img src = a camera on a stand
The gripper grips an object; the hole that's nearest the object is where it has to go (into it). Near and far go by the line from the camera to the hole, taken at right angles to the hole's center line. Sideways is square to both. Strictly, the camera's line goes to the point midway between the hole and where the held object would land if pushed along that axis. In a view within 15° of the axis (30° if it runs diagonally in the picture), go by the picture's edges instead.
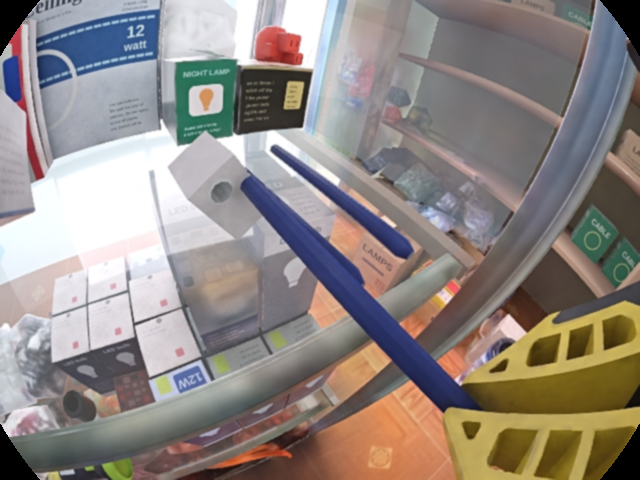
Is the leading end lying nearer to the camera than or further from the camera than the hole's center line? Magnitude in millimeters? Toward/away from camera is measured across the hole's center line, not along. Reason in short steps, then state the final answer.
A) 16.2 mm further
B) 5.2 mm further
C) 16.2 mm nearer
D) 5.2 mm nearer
Leading end at (248, 183), hole at (221, 192)
Gap along the axis ≈ 2.0 mm
Pushed straight in, it lands at (246, 181)
Its miss has a component of 10.0 px further from the camera
Scale that way ≈ 1.91 px/mm
Offset = 10.0 / 1.91 = 5.2 mm
=> B
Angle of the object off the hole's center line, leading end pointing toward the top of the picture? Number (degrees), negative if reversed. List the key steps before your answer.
Leading end at (248, 183)
50 mm back along its center line: (333, 276)
If it were straight, that would be at (336, 263)
The difference has a component of 10.9 px toward the bottom of the picture
At about 3.3 px/mm, that's 10.9 / 3.3 = 3.3 mm
Its tail end leans asin(3.3 / 50) = 4° that way, so its leading end points toward the top of the picture
=> 4
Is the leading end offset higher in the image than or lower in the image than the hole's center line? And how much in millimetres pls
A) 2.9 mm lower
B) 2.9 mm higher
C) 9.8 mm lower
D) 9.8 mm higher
D
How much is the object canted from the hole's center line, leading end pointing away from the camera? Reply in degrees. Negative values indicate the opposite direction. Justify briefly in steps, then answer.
Leading end at (248, 183)
50 mm back along its center line: (333, 276)
If it were straight, that would be at (336, 263)
The difference has a component of 9.5 px further from the camera
At about 1.19 px/mm, that's 9.5 / 1.19 = 8.0 mm
Its tail end leans asin(8.0 / 50) = 9° that way, so its leading end points nearer to the camera
=> -9
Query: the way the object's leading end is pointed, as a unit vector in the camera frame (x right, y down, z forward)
[-0.65, -0.68, 0.33]
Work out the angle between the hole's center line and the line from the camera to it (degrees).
38
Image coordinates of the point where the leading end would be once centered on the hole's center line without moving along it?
(223, 194)
